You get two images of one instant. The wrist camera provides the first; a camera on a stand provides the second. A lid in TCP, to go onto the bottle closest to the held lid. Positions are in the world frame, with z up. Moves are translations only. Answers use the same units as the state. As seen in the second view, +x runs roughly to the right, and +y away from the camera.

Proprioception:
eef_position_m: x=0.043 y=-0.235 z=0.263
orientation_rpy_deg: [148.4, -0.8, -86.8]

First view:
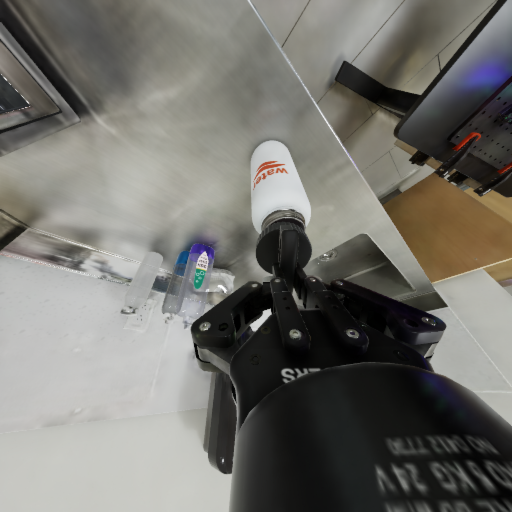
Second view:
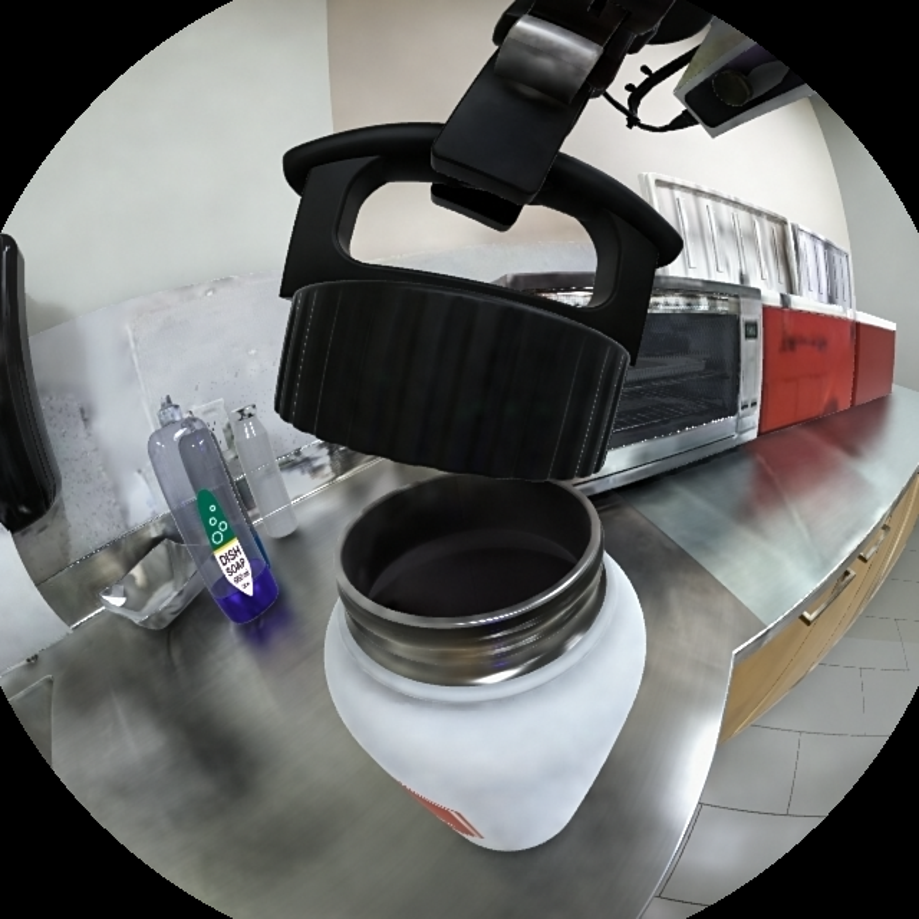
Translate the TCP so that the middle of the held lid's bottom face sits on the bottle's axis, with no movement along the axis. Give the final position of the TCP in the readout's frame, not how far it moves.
x=0.044 y=-0.241 z=0.263
